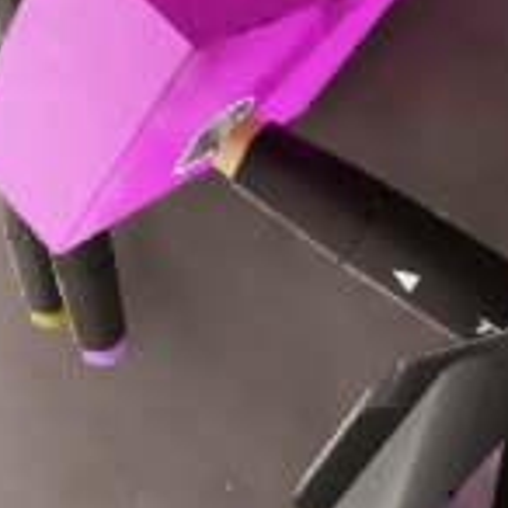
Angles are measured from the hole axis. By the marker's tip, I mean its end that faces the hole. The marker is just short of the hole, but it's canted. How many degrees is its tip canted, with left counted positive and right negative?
+12°
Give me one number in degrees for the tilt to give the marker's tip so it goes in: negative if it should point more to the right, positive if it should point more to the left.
-12°
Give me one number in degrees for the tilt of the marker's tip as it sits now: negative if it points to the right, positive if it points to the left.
+12°
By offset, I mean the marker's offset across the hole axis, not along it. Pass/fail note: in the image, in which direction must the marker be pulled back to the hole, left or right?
Left
